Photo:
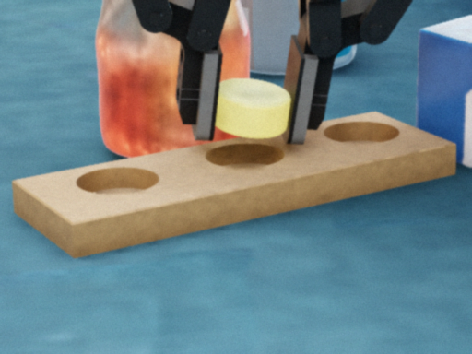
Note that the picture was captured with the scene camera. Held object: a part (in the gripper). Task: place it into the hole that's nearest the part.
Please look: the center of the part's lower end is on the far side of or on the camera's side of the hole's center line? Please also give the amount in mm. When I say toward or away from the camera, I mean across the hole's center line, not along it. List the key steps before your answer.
Bottom at (248, 124), hole at (244, 155)
Gap along the axis ≈ 11.1 mm
Pushed straight in, it lands at (249, 152)
Its miss has a component of 2.9 px away from the camera
Scale that way ≈ 0.8 px/mm
Offset = 2.9 / 0.8 = 3.6 mm
Answer: 3.6 mm to the far side
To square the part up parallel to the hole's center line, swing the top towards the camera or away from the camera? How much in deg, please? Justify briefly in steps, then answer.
Bottom at (248, 124)
10 mm back along its center line: (251, 100)
If it were straight, that would be at (247, 99)
The difference has a component of 0.6 px towards the camera
At about 0.71 px/mm, that's 0.6 / 0.71 = 0.8 mm
Its top leans asin(0.8 / 10) = 5° that way, so its bottom points away from the camera
Answer: 5° away
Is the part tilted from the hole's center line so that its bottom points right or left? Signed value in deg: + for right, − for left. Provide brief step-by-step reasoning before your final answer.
Bottom at (248, 124)
10 mm back along its center line: (251, 100)
If it were straight, that would be at (247, 99)
The difference has a component of 3.9 px right
At about 2.63 px/mm, that's 3.9 / 2.63 = 1.5 mm
Its top leans asin(1.5 / 10) = 9° that way, so its bottom points left
Answer: -9
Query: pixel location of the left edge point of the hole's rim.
(205, 156)
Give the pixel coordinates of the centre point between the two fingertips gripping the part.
(248, 117)
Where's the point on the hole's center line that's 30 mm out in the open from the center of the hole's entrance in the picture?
(243, 79)
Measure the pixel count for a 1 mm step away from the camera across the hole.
0.8
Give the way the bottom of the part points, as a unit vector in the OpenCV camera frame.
[-0.13, 0.91, 0.40]
